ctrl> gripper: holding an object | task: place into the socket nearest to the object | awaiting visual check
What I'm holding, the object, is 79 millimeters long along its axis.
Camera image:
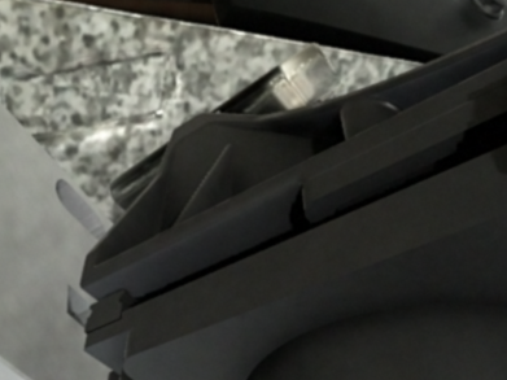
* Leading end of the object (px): (130, 208)
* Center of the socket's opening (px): (82, 211)
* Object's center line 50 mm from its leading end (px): (252, 126)
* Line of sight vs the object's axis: 66 deg
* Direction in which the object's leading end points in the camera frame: [-0.78, 0.49, 0.38]
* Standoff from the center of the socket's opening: 13.1 mm
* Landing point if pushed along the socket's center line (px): (99, 226)
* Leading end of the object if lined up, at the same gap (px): (113, 191)
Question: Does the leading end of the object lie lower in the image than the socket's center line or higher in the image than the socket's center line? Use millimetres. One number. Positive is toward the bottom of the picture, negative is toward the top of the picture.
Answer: 7.5
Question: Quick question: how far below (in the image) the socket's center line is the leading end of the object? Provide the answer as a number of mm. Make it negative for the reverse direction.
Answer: 7.5
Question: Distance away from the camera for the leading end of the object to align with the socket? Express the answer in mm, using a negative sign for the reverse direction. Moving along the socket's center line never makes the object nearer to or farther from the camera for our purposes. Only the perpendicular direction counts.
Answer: -6.5
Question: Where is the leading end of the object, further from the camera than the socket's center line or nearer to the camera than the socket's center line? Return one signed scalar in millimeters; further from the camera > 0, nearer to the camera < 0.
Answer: 6.5
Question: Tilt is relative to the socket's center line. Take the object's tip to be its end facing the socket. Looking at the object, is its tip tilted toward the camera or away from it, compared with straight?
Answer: away
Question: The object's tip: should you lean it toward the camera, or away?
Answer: toward
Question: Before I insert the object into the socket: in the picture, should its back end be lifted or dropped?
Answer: Dropped
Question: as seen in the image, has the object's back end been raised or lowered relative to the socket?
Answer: it's been raised.
